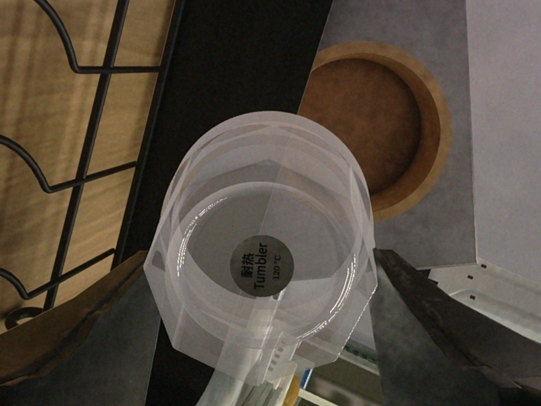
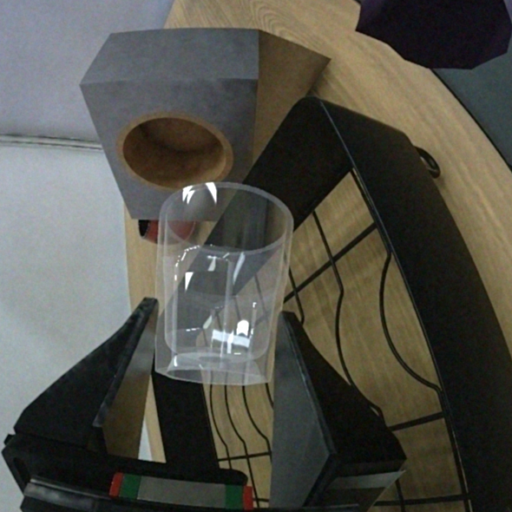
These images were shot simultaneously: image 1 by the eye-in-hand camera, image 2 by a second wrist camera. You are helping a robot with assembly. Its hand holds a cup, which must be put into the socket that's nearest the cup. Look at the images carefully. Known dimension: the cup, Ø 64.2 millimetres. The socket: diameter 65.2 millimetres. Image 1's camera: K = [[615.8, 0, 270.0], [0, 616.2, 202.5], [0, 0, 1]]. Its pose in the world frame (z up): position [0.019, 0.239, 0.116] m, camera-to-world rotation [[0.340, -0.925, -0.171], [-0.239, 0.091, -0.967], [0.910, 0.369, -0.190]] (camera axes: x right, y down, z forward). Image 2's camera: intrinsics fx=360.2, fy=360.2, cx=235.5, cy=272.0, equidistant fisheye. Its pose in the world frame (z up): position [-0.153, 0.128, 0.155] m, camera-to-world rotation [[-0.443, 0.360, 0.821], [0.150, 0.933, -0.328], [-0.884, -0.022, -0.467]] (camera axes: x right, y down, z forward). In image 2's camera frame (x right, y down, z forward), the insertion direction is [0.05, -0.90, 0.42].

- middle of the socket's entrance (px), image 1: [359, 134]
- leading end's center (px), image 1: [269, 212]
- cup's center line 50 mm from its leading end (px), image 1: [264, 249]
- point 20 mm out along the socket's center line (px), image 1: [365, 138]
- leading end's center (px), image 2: [226, 223]
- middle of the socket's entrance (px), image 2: [173, 156]
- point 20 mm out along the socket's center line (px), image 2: [168, 181]
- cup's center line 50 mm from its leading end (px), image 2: [217, 324]
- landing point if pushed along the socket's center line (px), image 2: [232, 137]
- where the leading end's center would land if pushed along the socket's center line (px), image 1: [273, 185]
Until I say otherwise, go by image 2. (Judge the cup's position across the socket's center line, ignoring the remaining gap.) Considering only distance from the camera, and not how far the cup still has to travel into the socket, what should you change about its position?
Move it farther from the camera
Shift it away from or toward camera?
Away
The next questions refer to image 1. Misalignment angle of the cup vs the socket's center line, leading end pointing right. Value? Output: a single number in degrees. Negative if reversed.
-1
